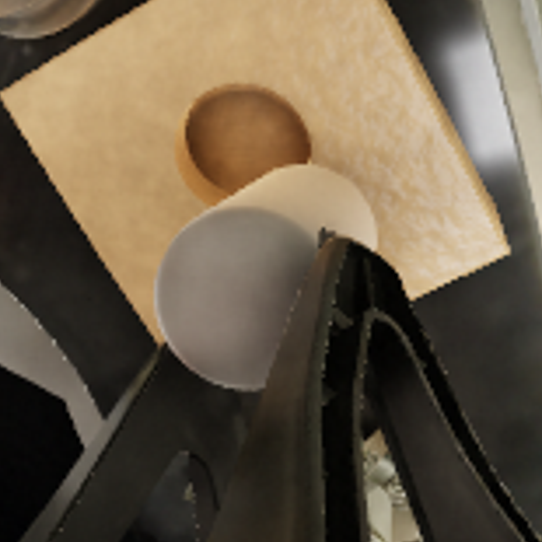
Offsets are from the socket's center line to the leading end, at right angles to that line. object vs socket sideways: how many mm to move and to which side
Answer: 18.2 mm, left
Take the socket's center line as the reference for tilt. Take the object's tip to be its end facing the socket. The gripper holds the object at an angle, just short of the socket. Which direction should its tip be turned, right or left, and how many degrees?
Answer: Left, 10 degrees
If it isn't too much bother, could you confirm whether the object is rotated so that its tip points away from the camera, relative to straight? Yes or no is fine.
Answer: Yes
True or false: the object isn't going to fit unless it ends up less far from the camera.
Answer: True
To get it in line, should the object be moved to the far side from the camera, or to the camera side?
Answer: To the camera side, 7.0 mm.
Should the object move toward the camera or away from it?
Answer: toward
